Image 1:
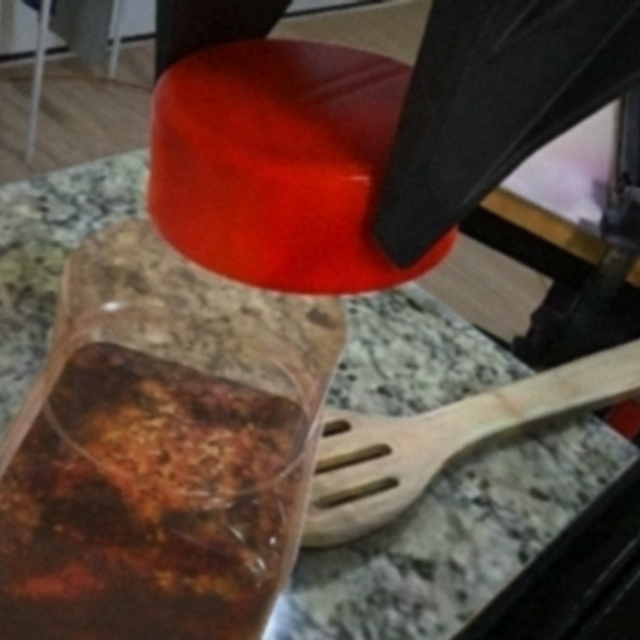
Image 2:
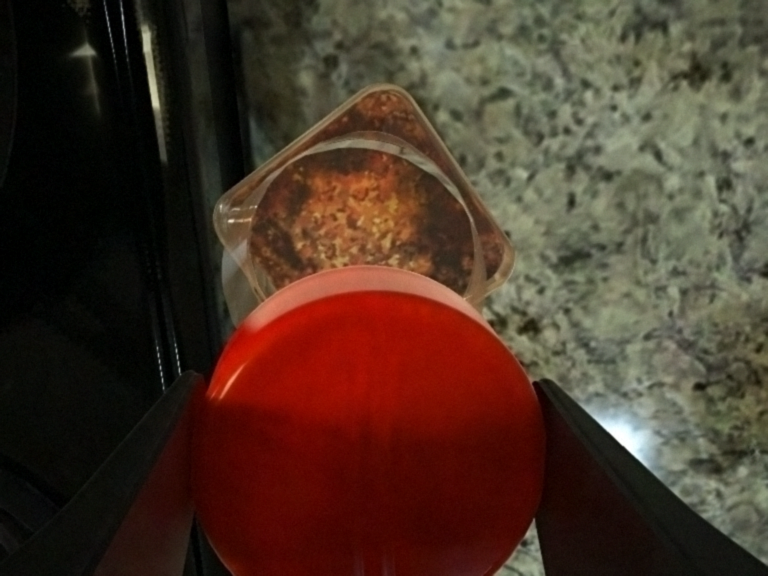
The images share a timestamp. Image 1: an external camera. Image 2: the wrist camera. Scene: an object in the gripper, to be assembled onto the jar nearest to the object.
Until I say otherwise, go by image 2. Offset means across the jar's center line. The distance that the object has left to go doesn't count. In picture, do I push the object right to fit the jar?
No

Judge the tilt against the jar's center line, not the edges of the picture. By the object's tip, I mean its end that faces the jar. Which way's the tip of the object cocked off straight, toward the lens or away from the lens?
Away

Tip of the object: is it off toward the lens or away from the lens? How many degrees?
Away from the lens, 7°

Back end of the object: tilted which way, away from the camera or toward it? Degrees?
Toward the camera, 7°

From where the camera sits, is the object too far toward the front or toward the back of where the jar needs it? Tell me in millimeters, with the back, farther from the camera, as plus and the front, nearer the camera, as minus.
+21.5 mm

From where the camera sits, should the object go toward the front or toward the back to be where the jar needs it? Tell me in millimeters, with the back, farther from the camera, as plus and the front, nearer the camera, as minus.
-21.5 mm

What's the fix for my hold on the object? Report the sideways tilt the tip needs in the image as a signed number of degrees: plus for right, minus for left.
7°

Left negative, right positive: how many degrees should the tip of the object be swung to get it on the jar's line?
7°
